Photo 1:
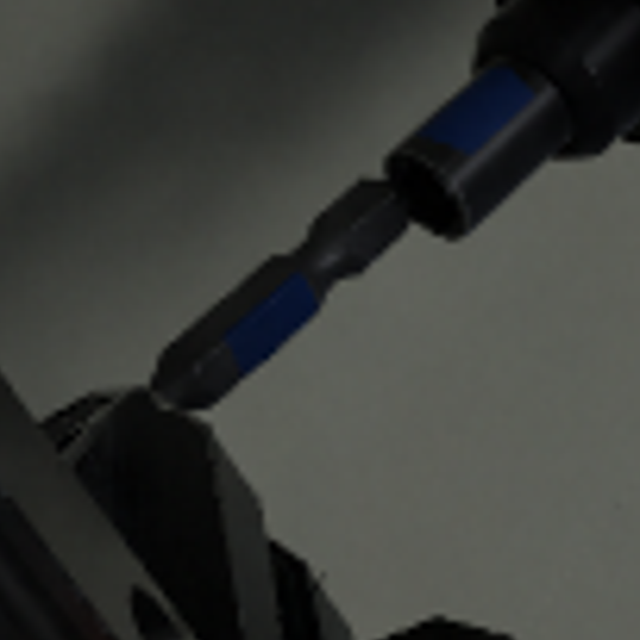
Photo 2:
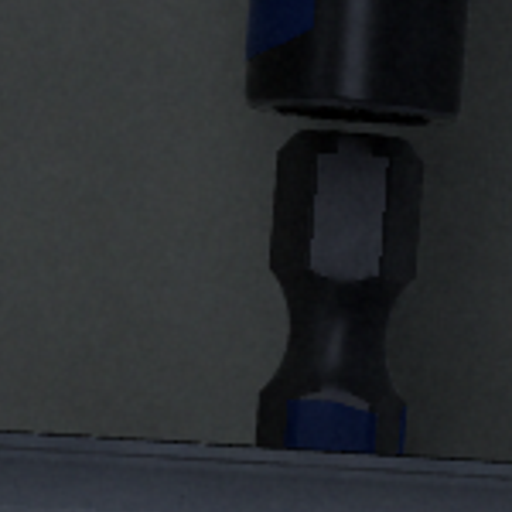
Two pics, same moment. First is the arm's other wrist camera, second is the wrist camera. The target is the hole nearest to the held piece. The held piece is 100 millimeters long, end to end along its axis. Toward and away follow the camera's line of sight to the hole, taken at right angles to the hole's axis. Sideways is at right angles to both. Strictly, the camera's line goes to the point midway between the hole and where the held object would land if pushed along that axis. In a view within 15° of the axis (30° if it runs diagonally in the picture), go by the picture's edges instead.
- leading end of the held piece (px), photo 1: [389, 201]
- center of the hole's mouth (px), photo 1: [425, 196]
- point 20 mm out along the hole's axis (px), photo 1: [270, 336]
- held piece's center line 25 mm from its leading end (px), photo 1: [193, 374]
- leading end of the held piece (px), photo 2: [352, 134]
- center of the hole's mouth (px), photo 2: [352, 114]
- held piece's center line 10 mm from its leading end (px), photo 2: [336, 341]
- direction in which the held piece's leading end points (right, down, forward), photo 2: [0.08, -1.00, 0.03]
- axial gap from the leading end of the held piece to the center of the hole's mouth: 0.7 mm
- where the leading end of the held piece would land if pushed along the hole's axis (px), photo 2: [353, 120]
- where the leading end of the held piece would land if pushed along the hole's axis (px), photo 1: [393, 197]

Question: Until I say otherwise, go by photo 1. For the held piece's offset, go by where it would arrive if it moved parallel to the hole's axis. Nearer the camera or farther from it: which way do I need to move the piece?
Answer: Nearer the camera.
